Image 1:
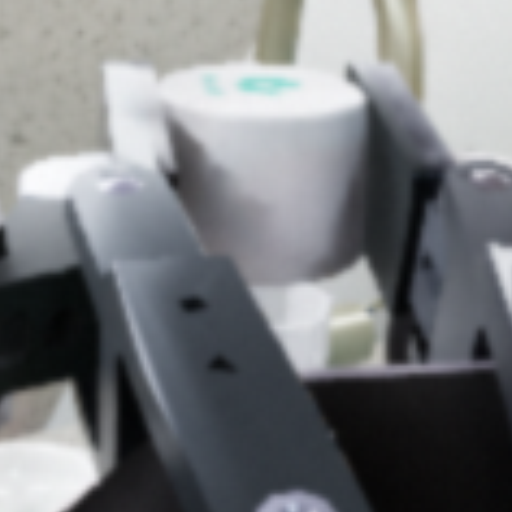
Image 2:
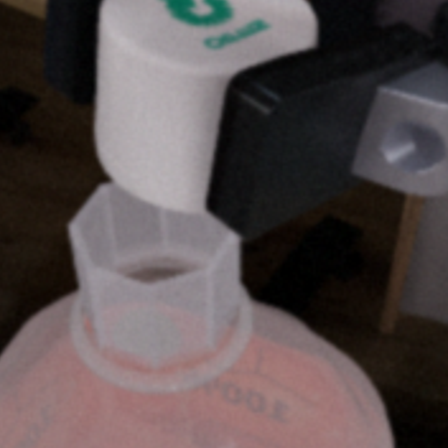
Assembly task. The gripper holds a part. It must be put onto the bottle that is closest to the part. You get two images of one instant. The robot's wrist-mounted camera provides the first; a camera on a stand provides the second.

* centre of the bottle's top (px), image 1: (249, 299)
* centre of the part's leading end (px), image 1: (253, 242)
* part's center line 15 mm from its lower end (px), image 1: (259, 144)
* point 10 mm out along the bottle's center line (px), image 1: (253, 239)
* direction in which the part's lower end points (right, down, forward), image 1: [-0.01, 0.96, 0.29]
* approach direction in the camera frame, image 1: [-0.02, 0.97, 0.22]
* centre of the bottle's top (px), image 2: (154, 226)
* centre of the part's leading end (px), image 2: (203, 144)
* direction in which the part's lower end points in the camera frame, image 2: [-0.11, 0.70, 0.71]
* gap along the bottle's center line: 12.7 mm
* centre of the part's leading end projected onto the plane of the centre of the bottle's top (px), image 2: (205, 204)
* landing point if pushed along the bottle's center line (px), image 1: (247, 322)
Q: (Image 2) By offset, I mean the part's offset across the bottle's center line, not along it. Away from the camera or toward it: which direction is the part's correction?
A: Toward the camera.
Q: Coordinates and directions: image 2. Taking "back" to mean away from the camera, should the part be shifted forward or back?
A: forward
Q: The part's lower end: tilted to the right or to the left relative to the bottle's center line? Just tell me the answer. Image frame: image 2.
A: left
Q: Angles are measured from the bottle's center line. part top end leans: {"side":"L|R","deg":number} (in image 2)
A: {"side":"R","deg":3}
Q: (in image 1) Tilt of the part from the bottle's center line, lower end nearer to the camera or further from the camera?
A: further
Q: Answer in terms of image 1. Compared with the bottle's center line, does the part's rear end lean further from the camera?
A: no
